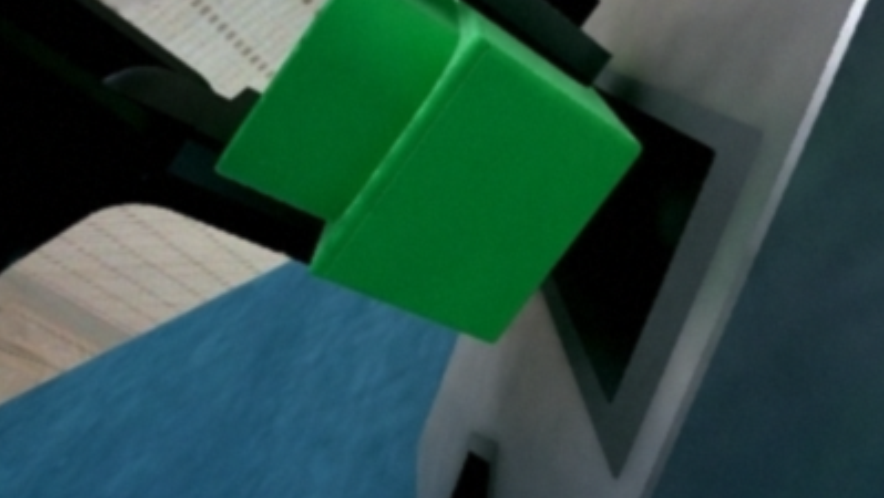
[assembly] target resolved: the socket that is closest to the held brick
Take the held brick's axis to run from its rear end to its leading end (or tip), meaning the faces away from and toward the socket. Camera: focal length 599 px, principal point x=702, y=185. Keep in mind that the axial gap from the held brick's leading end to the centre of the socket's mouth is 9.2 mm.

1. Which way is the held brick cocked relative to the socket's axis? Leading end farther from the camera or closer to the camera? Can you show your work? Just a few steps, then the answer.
If it were straight, the held brick would be seen about 78° from end-on
It's seen about 73° from end-on
Its rear end leans 78 - 73 = 5° closer to the camera, so its leading end points farther from the camera
Answer: Farther

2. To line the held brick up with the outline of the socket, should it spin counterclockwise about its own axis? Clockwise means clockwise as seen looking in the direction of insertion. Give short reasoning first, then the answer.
Across its leading end, its midline runs from x=479, y=232 to x=589, y=84
Matched to the socket, that would run from x=480, y=237 to x=586, y=81
So it's rolled about 7° clockwise
Answer: Yes

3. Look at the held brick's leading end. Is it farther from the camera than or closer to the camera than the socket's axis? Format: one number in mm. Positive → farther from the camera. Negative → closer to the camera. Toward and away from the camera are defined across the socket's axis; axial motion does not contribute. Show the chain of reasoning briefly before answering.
Leading end at x=533, y=159, socket at x=594, y=200
Gap along the axis ≈ 9.2 mm
Pushed straight in, it lands at x=583, y=175
Its miss has a component of 17.8 px farther from the camera
Scale that way ≈ 1.84 px/mm
Offset = 17.8 / 1.84 = 9.7 mm
Answer: +9.7

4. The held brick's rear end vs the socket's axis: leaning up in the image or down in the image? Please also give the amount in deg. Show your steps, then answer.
Leading end at x=533, y=159
30 mm back along its center line: x=355, y=53
If it were straight, that would be at x=334, y=95
The difference has a component of 45.6 px up in the image
At about 6.91 px/mm, that's 45.6 / 6.91 = 6.6 mm
Its rear end leans asin(6.6 / 30) = 13° that way, so its leading end points down in the image
Answer: Up, 13°
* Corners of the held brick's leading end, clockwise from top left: x=558, y=46, x=644, y=149, x=492, y=347, x=471, y=165
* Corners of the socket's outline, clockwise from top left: x=585, y=81, x=717, y=151, x=610, y=408, x=529, y=225
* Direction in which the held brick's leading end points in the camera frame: [0.70, 0.48, 0.53]
